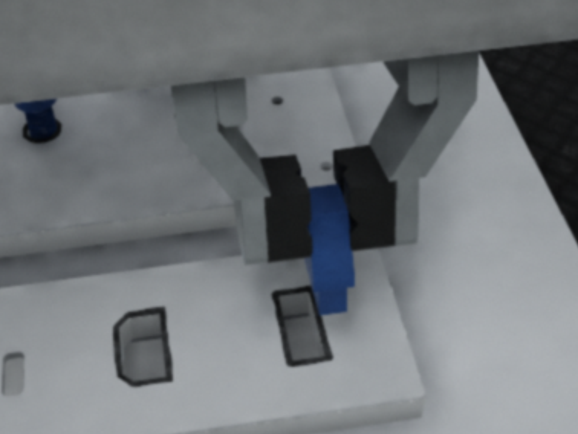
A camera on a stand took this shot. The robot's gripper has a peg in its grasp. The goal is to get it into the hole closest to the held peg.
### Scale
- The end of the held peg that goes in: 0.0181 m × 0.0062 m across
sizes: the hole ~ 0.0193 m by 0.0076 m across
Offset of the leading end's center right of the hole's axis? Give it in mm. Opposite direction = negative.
5
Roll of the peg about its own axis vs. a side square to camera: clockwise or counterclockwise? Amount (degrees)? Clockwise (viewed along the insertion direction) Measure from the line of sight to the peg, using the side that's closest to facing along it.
counterclockwise, 10.6 deg
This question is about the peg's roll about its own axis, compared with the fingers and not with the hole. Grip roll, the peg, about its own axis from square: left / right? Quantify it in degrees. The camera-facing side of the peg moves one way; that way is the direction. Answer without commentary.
right, 0.1 deg
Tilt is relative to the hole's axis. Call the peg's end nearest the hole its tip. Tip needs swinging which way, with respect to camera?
Away from the camera.
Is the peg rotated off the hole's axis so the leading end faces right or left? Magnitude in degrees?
right, 1.6 deg
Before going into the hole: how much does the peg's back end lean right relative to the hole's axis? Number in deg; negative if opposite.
-1.6
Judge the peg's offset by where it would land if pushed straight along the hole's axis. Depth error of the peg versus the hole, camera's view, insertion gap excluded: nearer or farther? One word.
farther
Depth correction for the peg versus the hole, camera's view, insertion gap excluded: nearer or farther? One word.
nearer
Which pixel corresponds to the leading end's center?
(325, 286)
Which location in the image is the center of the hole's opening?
(300, 324)
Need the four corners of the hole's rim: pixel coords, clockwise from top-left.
(278, 294), (309, 290), (325, 356), (292, 361)
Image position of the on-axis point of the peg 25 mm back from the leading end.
(323, 200)
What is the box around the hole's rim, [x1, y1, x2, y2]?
[278, 290, 325, 361]
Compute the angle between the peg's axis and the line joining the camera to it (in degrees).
46.3 deg
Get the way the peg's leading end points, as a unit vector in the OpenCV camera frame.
[0.06, 0.79, 0.61]
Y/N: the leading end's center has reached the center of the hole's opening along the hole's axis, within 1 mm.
no
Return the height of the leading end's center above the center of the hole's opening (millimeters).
9 mm
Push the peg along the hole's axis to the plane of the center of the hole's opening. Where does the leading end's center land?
(324, 310)
